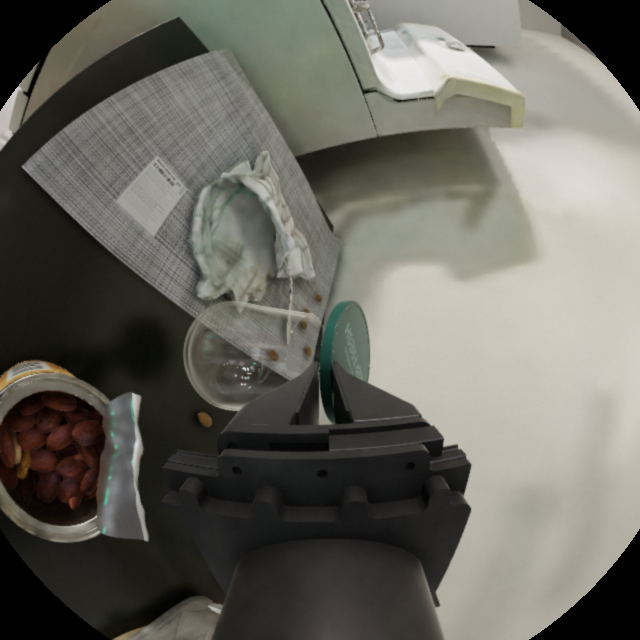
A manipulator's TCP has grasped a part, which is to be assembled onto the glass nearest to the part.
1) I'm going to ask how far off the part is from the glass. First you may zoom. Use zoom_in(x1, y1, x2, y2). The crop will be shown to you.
zoom_in(200, 260, 370, 430)
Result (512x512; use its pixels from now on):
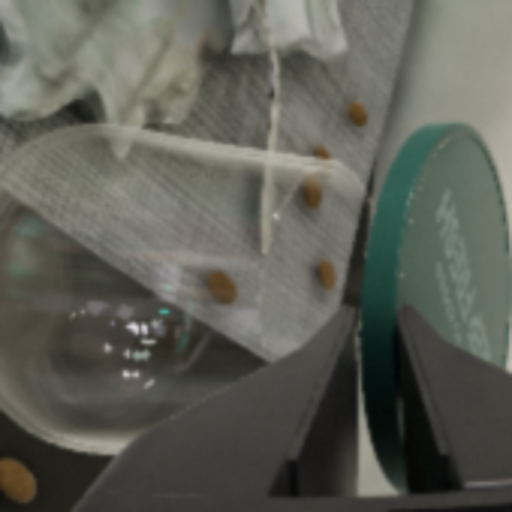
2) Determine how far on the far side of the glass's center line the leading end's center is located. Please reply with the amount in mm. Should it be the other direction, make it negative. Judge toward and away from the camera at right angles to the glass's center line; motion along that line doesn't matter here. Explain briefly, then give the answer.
Leading end at [438, 311], glass at [334, 307]
Gap along the axis ≈ 24.0 mm
Pushed straight on, it lands at [344, 308]
Its miss has a component of 10.4 px farther from the camera
Scale that way ≈ 1.77 px/mm
Offset = 10.4 / 1.77 = 5.9 mm
So: 5.9
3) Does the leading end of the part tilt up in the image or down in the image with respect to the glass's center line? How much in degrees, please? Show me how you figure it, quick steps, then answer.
Leading end at [438, 311]
10 mm back along its center line: [479, 313]
If it were straight, that would be at [479, 313]
The difference has a component of 0.6 px down in the image
At about 4.34 px/mm, that's 0.6 / 4.34 = 0.1 mm
Its back end leans asin(0.1 / 10) = 1° that way, so its leading end points up in the image
So: up, 1°
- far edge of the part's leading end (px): [489, 313]
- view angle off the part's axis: 71°
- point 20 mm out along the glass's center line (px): [413, 310]
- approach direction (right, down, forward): [-0.91, 0.02, 0.41]
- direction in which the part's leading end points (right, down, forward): [-0.91, 0.01, 0.42]
